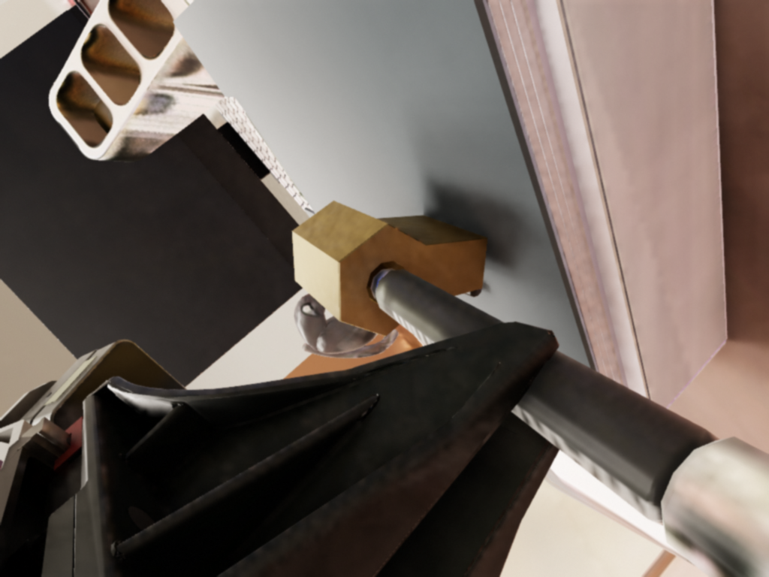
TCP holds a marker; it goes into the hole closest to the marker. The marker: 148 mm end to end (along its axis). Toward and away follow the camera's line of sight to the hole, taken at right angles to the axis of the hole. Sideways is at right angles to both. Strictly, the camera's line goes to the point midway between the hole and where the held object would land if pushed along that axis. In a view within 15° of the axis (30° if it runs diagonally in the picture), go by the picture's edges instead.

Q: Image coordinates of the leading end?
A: [386, 284]
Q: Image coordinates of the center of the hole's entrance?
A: [387, 283]
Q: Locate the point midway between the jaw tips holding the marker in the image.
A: [516, 351]
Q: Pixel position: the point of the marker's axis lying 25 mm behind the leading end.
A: [419, 306]
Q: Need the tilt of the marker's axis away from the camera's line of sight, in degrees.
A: 29
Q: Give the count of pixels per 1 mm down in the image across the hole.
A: 2.8
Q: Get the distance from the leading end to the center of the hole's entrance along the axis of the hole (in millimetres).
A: 3.6
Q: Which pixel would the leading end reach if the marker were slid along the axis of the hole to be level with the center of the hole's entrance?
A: [380, 281]
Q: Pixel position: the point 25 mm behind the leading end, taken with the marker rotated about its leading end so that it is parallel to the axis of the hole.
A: [428, 311]
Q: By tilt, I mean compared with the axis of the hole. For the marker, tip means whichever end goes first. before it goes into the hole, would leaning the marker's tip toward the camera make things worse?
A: no
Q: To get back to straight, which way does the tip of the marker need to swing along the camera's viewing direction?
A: Toward the camera
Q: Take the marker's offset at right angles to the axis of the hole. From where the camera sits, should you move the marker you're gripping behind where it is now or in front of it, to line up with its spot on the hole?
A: Behind
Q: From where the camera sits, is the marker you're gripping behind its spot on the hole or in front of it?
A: In front
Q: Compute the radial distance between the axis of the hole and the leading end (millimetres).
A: 3.0
